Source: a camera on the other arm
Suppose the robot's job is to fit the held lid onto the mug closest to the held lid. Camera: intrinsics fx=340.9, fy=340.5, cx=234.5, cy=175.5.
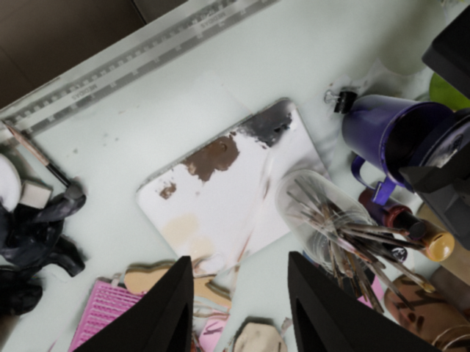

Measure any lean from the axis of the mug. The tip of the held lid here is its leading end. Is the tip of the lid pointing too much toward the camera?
Yes

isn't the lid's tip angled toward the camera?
yes

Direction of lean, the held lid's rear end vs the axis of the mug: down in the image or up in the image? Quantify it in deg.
down, 13 degrees

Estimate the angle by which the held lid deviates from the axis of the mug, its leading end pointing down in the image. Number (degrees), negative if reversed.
-13
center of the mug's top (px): (422, 146)
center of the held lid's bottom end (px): (441, 151)
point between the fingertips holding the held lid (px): (439, 139)
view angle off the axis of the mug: 42 degrees
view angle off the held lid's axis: 69 degrees
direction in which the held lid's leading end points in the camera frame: [-0.49, -0.56, 0.67]
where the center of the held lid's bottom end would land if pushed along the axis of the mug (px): (422, 146)
